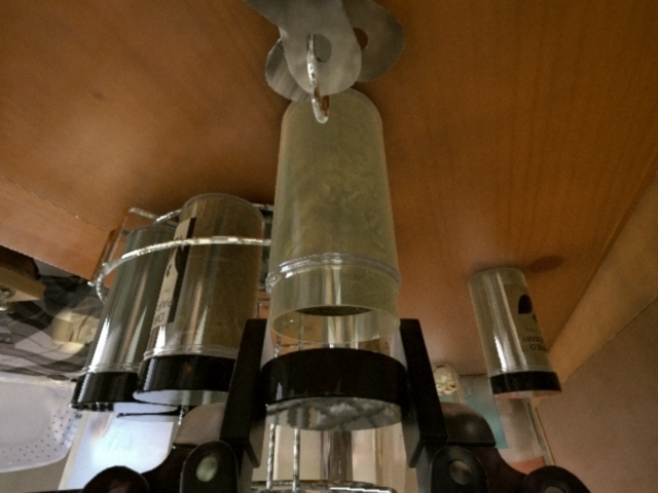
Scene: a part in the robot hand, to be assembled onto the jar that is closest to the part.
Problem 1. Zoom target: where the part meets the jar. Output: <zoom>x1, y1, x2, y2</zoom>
<zoom>150, 210, 430, 490</zoom>
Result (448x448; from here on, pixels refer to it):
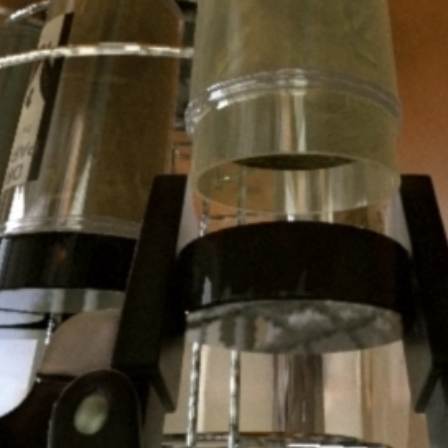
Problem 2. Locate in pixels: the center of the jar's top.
[294, 188]
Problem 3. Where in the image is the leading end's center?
[293, 263]
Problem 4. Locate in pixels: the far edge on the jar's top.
[295, 214]
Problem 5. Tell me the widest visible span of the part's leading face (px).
231 px
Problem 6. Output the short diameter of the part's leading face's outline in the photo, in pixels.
76 px
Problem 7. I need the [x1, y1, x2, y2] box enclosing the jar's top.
[189, 150, 401, 214]
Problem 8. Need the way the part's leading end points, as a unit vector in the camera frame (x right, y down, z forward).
[0.00, -0.79, 0.62]
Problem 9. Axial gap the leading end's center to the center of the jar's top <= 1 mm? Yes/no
no
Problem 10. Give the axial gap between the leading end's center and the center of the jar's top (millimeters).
12 mm
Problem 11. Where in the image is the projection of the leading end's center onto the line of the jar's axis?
[295, 254]
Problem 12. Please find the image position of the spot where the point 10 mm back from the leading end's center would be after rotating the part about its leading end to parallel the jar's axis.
[294, 319]
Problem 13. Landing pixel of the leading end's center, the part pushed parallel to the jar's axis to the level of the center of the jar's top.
[293, 201]
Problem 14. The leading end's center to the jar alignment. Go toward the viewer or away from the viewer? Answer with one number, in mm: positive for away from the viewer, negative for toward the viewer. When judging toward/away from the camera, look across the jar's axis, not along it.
-10
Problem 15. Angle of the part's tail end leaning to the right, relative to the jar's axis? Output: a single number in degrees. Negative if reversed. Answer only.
0
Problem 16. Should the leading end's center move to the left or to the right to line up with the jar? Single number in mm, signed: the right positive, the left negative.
0
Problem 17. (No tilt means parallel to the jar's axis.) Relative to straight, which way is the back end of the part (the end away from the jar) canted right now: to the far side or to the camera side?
Camera side
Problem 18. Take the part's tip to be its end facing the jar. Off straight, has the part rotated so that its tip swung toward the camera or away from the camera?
Away from the camera
